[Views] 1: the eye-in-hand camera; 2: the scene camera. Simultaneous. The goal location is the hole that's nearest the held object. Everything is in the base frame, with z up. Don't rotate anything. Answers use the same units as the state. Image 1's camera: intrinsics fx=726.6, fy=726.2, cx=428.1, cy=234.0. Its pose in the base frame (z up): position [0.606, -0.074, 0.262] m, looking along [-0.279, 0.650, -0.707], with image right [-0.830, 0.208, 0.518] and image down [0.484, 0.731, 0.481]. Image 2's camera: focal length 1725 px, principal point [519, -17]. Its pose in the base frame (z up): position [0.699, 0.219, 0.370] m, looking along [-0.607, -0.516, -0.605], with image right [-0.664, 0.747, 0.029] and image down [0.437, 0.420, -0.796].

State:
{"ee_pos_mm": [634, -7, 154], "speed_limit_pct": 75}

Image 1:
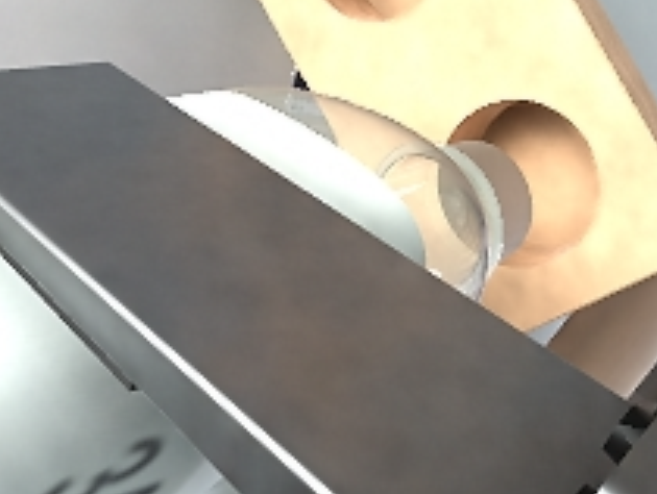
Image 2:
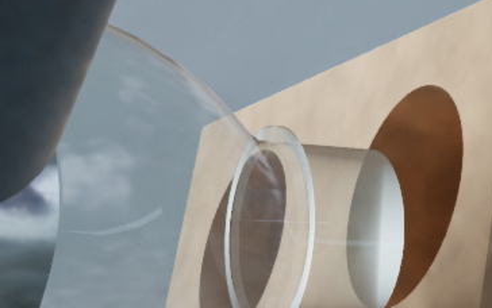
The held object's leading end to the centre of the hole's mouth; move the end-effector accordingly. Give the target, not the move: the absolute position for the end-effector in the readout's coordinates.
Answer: [623, -8, 156]
